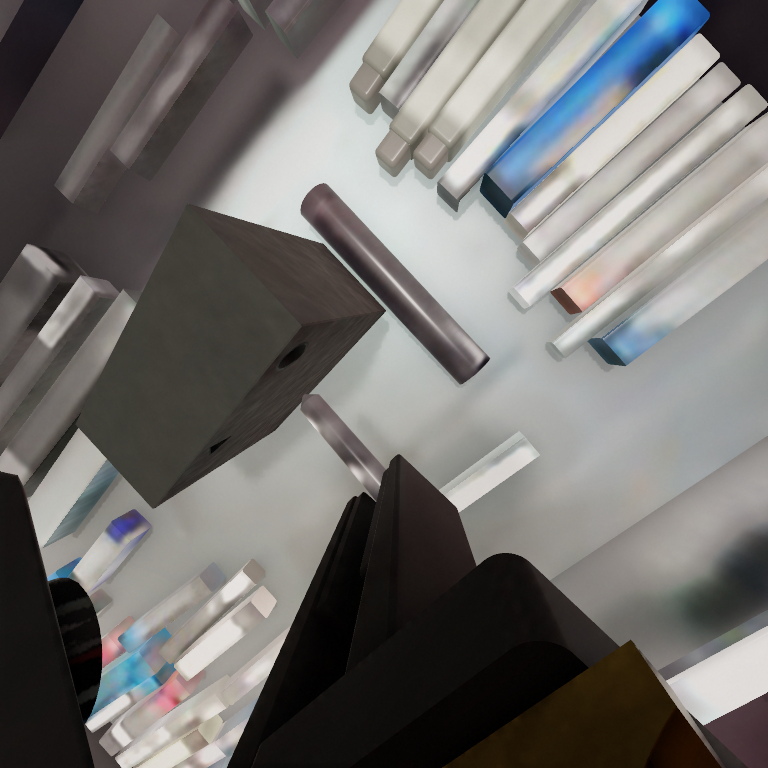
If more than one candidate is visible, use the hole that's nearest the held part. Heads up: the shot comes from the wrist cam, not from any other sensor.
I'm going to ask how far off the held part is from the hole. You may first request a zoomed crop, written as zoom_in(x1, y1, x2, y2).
zoom_in(210, 260, 400, 450)
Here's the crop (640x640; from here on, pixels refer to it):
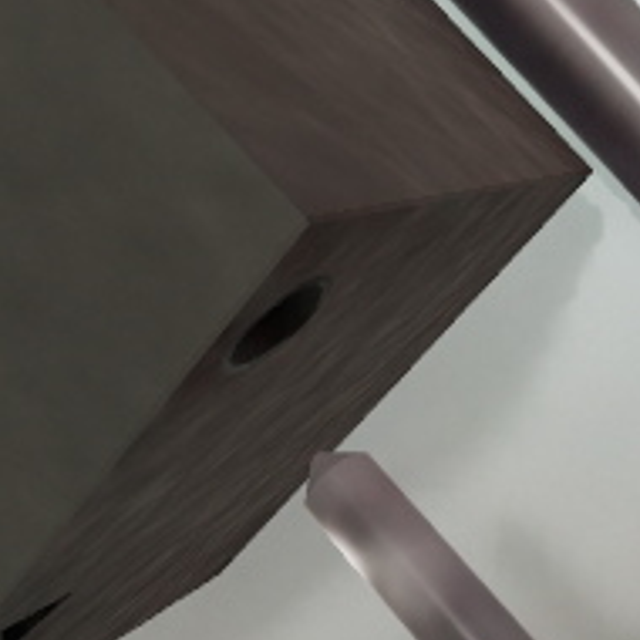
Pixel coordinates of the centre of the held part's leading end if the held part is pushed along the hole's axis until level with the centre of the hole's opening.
(234, 368)
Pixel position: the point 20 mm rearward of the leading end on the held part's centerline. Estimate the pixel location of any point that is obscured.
(448, 609)
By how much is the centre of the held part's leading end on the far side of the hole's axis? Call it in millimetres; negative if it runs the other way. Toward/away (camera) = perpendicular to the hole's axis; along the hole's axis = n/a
1.9
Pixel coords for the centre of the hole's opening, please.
(277, 325)
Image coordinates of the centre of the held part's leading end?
(316, 456)
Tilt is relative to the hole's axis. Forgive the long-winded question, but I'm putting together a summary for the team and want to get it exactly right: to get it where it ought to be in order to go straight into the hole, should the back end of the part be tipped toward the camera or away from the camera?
Away
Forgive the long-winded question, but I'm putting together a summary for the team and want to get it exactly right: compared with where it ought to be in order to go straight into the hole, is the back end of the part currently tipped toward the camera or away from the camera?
Toward
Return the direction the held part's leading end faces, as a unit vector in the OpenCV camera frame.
[-0.67, -0.70, 0.24]
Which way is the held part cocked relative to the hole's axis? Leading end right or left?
right
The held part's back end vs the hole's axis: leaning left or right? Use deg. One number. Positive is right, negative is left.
-1.6
